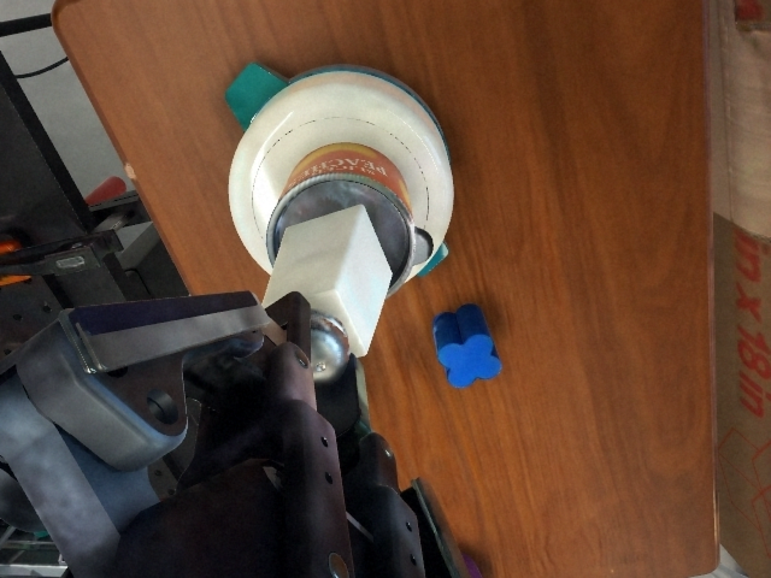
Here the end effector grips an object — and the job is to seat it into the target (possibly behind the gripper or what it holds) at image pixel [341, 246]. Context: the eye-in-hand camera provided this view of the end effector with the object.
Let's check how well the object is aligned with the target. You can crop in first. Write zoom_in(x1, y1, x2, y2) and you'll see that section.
zoom_in(180, 160, 470, 450)
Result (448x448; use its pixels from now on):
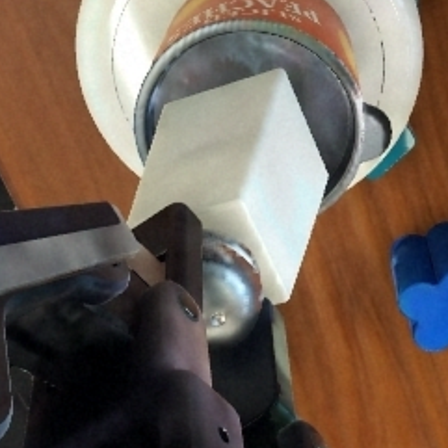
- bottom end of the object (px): (248, 140)
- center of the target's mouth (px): (250, 133)
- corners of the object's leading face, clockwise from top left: (162, 102), (283, 64), (330, 176), (215, 208)
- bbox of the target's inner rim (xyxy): [146, 32, 354, 224]
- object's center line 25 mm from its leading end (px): (234, 188)
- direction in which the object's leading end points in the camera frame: [0.07, -0.53, 0.85]
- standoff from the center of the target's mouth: 5.0 mm
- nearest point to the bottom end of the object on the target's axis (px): (249, 140)
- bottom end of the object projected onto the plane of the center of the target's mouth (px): (248, 133)
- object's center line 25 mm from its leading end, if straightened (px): (242, 181)
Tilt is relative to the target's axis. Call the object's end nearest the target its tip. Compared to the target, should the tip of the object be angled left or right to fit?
Left.
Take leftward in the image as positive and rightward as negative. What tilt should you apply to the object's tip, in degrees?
4°
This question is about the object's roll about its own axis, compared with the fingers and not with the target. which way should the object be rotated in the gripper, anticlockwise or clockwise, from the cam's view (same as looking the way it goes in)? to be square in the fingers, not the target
anticlockwise
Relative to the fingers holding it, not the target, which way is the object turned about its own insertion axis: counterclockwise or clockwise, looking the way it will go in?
Clockwise
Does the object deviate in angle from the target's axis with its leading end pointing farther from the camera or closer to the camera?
closer
